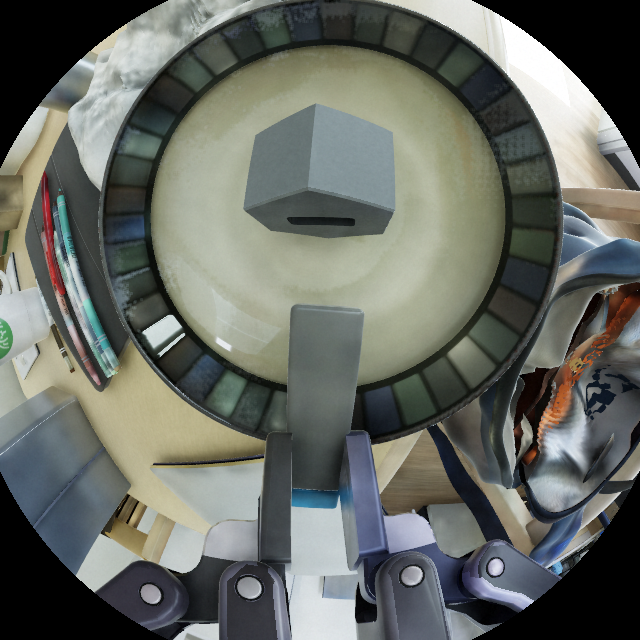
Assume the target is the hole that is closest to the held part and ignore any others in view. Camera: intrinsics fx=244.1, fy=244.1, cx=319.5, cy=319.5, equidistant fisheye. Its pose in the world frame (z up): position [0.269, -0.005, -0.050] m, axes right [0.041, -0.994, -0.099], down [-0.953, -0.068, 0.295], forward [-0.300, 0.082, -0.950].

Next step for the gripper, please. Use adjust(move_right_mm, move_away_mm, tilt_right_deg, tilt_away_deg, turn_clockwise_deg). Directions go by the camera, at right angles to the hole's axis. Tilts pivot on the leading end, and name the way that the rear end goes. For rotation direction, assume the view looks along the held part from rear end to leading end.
adjust(-3.1, 6.9, 1, -3, -7)
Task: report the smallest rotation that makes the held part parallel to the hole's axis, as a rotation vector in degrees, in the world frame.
[0, 3, 1]
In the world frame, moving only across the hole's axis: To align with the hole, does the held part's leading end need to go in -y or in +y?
+y
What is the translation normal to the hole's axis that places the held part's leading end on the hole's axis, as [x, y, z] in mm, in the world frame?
[-1.3, 3.6, -6.5]
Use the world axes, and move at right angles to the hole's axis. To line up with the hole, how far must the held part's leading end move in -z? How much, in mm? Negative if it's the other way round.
6.5
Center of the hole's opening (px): x=321, y=221
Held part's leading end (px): x=327, y=305
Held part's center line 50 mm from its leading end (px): x=315, y=463
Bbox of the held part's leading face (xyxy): [289, 302, 366, 309]
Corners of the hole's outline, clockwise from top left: x=285, y=217, x=355, y=218, x=354, y=226, x=291, y=224
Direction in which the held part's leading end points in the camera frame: [0.07, -0.98, -0.16]
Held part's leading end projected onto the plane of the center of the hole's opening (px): x=333, y=214
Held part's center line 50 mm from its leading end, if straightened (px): x=316, y=468
